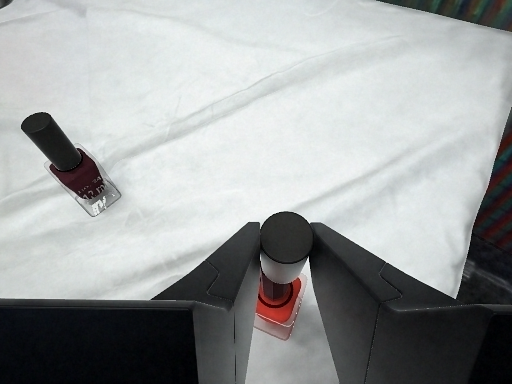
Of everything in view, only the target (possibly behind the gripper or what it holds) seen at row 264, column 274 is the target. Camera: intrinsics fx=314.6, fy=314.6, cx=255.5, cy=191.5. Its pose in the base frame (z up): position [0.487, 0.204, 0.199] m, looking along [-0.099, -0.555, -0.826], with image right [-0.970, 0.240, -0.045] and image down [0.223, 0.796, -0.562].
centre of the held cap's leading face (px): (281, 262)
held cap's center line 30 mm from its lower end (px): (285, 240)
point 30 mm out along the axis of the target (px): (275, 231)
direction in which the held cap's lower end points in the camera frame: [0.03, 0.43, 0.90]
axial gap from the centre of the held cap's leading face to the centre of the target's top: 0.14 cm

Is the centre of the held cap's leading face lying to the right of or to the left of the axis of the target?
right

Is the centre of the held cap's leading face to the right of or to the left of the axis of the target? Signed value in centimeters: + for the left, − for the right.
-0.29

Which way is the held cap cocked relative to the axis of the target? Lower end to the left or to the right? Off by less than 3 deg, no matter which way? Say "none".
none

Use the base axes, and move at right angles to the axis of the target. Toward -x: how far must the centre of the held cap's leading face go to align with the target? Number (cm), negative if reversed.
-0.29

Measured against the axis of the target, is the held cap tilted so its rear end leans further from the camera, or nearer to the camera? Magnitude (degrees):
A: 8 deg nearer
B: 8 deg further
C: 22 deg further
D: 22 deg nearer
A

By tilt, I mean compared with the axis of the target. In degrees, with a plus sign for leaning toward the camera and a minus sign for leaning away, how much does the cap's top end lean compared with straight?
+8°

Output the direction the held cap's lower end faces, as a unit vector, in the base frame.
[-0.02, -0.15, -0.99]

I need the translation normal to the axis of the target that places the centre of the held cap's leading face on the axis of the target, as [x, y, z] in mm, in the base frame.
[2.9, -0.3, 0.0]

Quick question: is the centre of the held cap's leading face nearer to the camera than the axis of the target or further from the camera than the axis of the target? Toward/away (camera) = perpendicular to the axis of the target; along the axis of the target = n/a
further
